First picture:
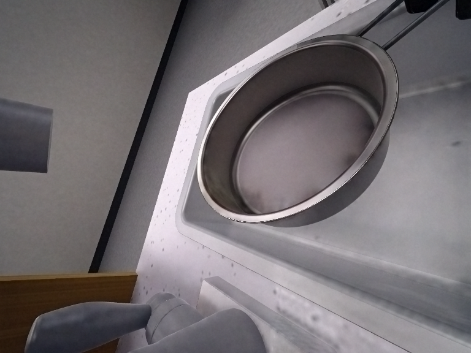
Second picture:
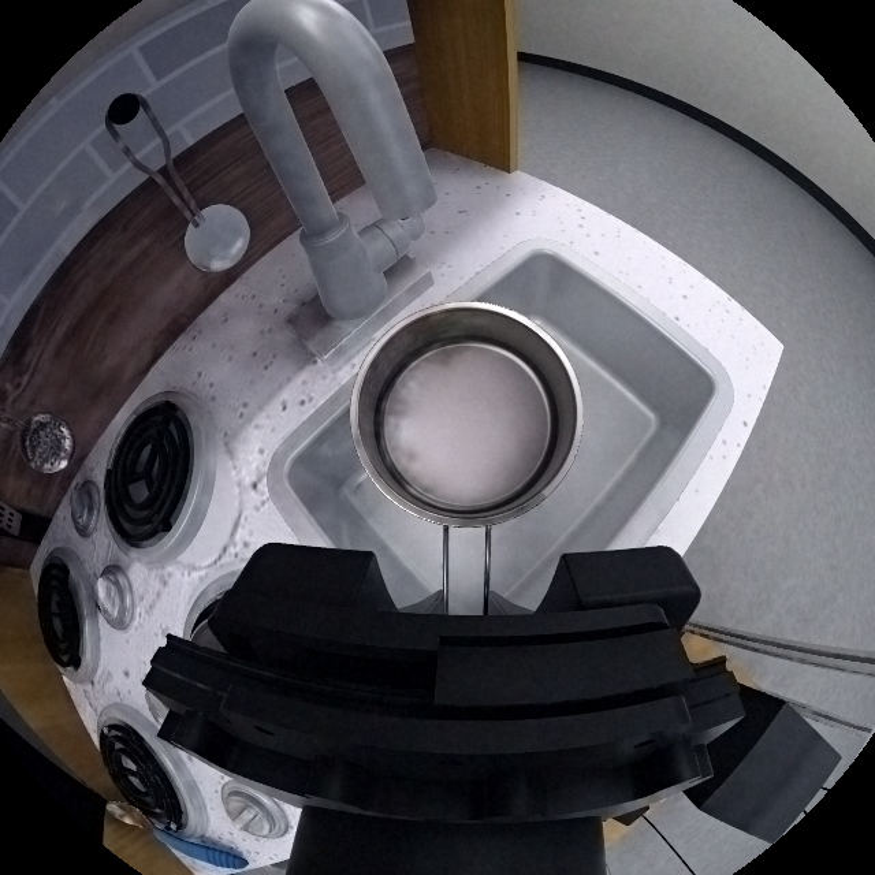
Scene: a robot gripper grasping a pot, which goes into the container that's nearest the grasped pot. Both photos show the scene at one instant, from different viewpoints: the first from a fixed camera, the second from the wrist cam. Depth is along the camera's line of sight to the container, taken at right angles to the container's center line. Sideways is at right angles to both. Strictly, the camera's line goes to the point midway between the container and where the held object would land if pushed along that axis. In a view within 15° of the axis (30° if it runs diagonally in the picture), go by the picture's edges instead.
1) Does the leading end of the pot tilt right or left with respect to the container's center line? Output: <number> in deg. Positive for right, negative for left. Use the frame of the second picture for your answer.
-4
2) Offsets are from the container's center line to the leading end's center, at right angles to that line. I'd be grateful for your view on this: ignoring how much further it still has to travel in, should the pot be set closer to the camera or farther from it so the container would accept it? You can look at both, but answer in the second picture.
farther
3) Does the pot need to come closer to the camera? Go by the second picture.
No.
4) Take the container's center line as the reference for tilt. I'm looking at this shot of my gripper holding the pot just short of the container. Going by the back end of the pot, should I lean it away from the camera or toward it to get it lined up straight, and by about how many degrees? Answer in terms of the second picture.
Away from the camera, 7°
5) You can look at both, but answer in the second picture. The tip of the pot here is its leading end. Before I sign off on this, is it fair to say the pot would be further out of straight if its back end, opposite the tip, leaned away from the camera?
No
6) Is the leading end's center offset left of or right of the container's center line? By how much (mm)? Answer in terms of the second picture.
27 mm left
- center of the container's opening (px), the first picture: [281, 144]
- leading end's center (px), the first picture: [292, 152]
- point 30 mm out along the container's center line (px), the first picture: [255, 126]
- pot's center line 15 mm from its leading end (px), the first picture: [280, 138]
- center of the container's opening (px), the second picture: [519, 423]
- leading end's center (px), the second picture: [466, 421]
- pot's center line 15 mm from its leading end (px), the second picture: [466, 413]
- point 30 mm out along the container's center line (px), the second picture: [524, 400]
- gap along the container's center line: 19 mm
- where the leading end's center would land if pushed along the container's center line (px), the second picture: [468, 434]
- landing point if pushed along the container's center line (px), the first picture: [307, 162]
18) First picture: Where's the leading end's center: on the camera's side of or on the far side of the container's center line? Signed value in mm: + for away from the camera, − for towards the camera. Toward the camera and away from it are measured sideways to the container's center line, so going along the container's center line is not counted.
-28
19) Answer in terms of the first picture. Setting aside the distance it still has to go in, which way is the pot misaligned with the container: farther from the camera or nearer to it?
Nearer
